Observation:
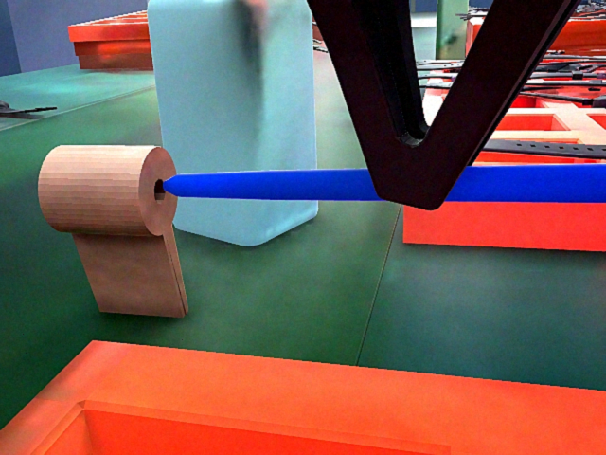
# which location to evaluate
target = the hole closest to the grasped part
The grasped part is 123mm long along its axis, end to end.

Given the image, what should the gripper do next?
Tilt the grasped part's tail end 18 degrees to the far side, pivoting on its leading end. Shift the grasped part 2 mm toward the bottom of the picture and 2 mm to the far side. Then push it straight in.

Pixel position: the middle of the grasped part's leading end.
(166, 185)

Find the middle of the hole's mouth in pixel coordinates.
(159, 191)

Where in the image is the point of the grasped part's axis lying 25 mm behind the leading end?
(235, 185)

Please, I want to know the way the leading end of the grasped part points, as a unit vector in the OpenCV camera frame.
[-0.86, -0.03, 0.50]

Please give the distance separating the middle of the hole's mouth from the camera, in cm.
18.3 cm

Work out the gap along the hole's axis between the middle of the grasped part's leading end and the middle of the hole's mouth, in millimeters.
3

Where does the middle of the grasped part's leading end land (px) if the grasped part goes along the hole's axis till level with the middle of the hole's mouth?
(156, 185)
